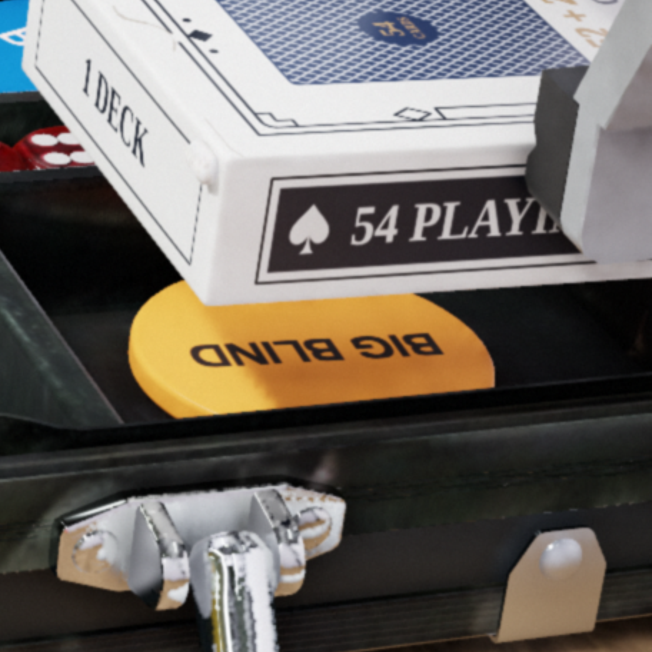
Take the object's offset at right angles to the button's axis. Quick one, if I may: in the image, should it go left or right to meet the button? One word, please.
left
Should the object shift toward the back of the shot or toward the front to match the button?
Toward the back
